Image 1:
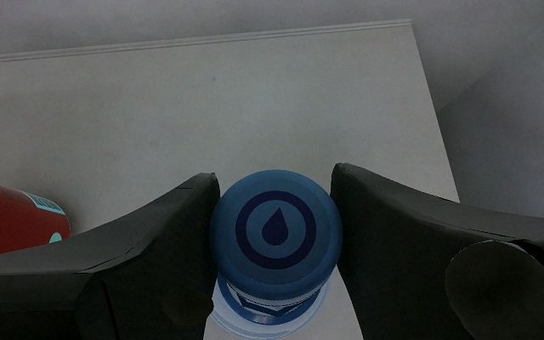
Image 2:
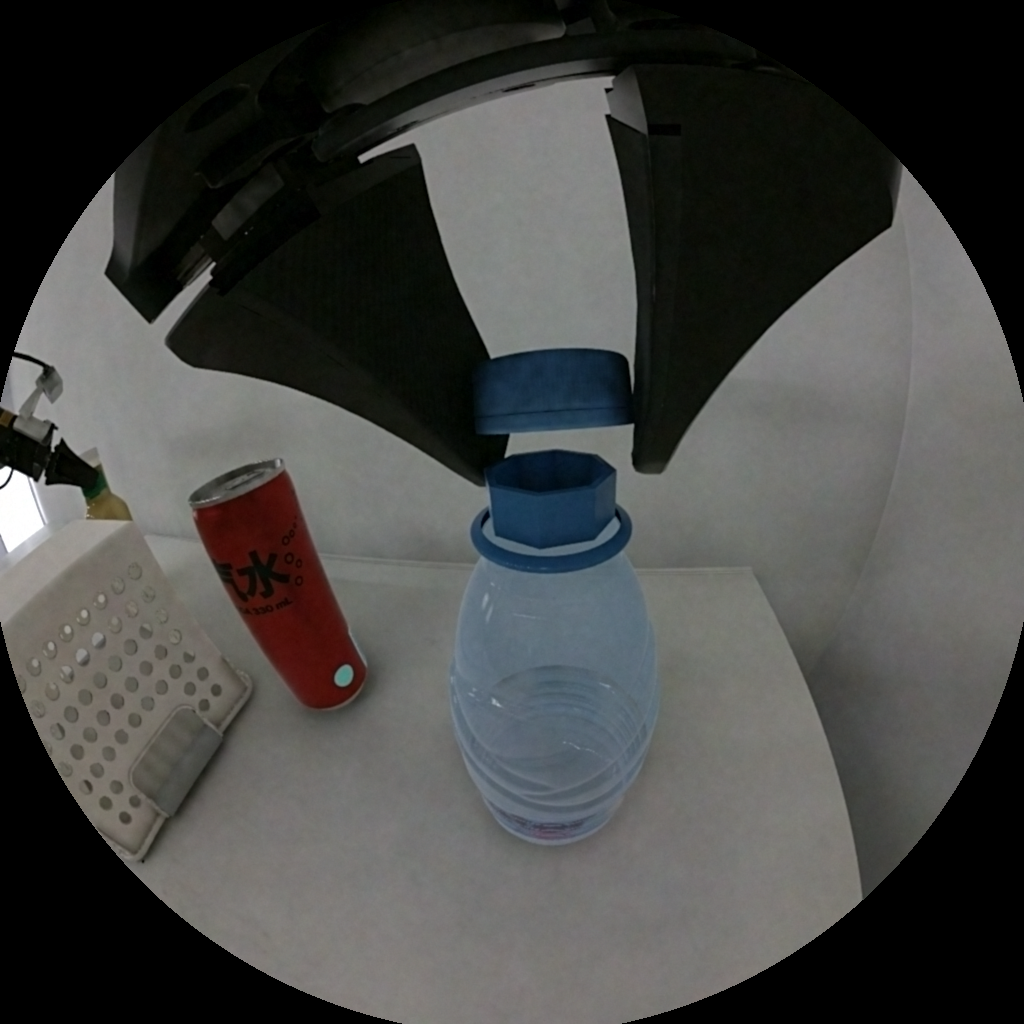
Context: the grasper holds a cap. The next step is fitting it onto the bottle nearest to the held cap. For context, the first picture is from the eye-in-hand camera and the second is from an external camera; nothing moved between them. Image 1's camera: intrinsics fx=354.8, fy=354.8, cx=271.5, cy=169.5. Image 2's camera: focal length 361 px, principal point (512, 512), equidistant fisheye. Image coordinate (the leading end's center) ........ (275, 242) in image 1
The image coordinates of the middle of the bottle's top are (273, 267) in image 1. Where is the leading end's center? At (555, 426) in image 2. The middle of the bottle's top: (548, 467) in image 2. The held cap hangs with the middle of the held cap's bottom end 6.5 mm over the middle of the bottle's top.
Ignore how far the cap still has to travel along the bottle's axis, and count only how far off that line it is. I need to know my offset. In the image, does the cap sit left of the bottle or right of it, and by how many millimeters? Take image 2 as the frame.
Right of it, 1.9 mm
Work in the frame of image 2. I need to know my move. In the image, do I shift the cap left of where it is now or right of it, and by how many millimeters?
Left of it, 1.9 mm
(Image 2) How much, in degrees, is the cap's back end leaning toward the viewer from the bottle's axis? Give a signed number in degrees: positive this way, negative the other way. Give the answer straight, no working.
-11
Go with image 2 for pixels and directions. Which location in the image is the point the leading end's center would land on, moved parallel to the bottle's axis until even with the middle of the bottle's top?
(557, 457)
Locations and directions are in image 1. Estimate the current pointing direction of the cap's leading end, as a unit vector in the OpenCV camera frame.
[0.01, 0.43, 0.90]
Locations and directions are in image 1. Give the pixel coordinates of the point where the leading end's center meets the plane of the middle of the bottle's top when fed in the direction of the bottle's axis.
(274, 244)
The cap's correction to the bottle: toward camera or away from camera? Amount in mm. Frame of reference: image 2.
Toward camera, 5.9 mm.
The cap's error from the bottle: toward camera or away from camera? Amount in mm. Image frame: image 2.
Away from camera, 5.9 mm.
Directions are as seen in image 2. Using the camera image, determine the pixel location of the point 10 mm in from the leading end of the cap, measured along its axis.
(551, 376)
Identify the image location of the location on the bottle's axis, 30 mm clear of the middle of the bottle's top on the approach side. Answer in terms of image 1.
(281, 268)
